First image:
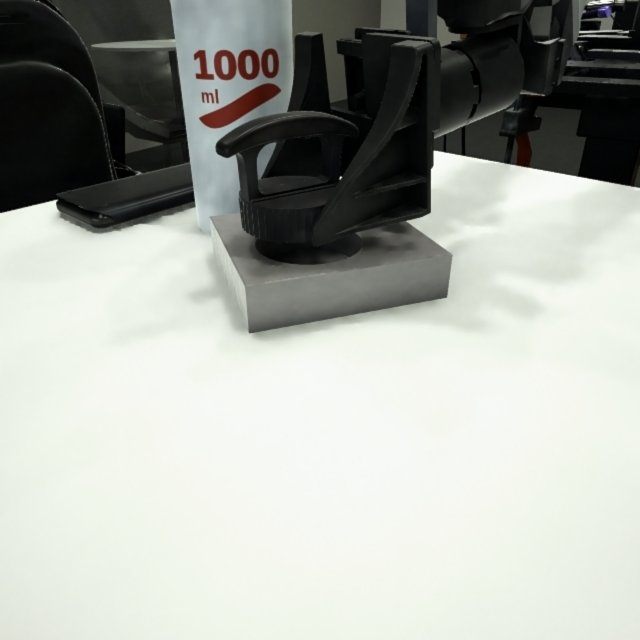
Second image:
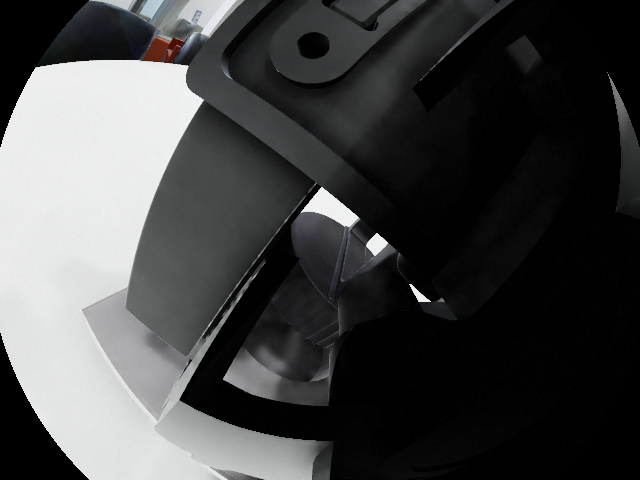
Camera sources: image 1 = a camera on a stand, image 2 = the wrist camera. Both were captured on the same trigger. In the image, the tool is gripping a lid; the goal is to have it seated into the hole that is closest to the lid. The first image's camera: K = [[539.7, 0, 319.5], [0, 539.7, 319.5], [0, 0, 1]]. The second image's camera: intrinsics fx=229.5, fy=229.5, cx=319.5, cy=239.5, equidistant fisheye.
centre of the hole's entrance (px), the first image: (309, 242)
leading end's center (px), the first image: (293, 223)
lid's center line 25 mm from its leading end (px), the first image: (291, 186)
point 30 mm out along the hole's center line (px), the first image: (308, 199)
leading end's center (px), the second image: (321, 289)
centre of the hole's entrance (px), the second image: (294, 312)
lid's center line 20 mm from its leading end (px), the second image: (348, 266)
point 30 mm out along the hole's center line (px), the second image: (333, 280)
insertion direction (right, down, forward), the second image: [-0.63, 0.64, 0.44]
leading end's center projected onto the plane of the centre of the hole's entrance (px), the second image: (304, 303)
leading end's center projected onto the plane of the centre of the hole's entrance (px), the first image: (293, 243)

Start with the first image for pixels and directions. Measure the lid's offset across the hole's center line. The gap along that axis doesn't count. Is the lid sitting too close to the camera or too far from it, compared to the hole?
Too close

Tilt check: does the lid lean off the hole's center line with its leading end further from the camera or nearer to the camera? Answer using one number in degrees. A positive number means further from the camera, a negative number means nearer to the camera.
+1

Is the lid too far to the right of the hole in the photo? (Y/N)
N

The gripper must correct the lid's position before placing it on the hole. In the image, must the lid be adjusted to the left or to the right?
To the right

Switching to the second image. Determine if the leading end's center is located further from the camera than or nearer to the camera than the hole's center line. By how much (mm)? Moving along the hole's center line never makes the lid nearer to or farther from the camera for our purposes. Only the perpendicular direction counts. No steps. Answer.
10.7 mm further

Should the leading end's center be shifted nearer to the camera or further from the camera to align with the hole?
nearer
